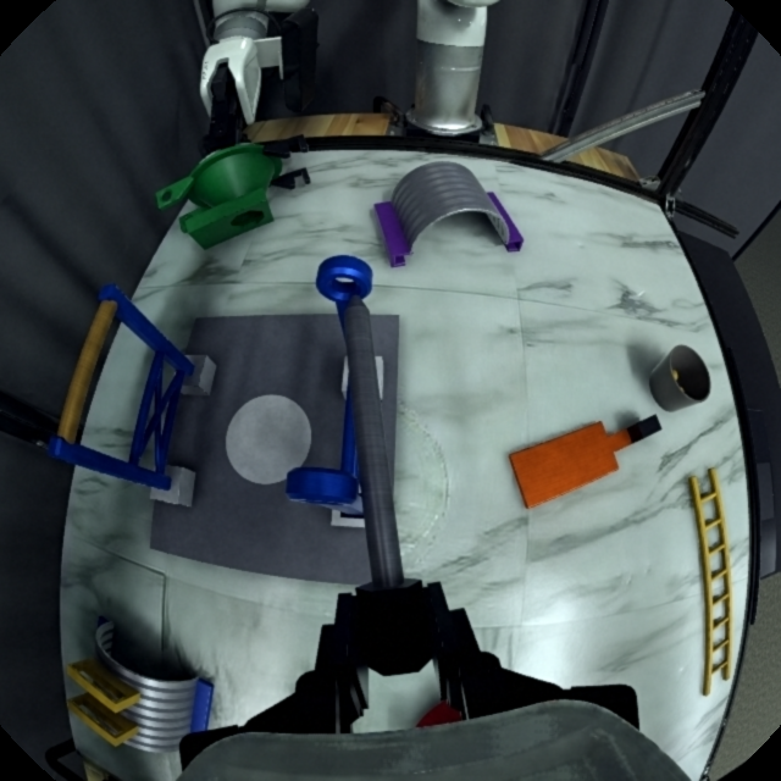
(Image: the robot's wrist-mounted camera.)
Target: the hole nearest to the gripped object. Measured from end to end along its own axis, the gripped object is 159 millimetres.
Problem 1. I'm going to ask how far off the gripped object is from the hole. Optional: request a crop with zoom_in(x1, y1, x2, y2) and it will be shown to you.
zoom_in(290, 250, 420, 380)
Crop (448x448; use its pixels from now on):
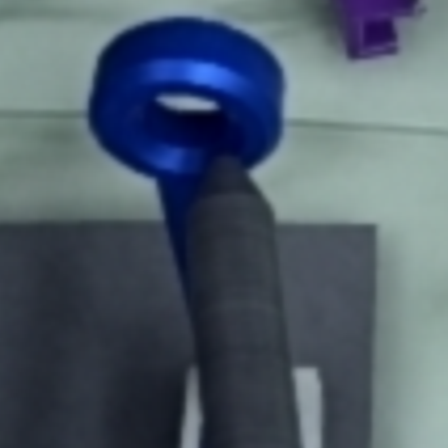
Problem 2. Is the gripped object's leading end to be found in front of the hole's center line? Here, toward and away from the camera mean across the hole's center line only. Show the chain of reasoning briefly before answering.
Leading end at [224, 162], hole at [182, 135]
Gap along the axis ≈ 6.5 mm
Pushed straight in, it lands at [228, 125]
Its miss has a component of 15.2 px toward the viewer
Scale that way ≈ 4.35 px/mm
Offset = 15.2 / 4.35 = 3.5 mm
=> yes
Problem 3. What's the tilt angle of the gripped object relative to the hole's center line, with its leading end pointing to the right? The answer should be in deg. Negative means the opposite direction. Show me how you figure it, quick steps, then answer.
Leading end at [224, 162]
30 mm back along its center line: [243, 355]
If it were straight, that would be at [203, 355]
The difference has a component of 39.6 px to the right
At about 8.01 px/mm, that's 39.6 / 8.01 = 4.9 mm
Its rear end leans asin(4.9 / 30) = 9° that way, so its leading end points to the left
=> -9
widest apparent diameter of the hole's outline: 115 px
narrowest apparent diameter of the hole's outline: 70 px
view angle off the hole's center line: 52°
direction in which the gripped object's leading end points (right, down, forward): [-0.13, -0.93, 0.35]
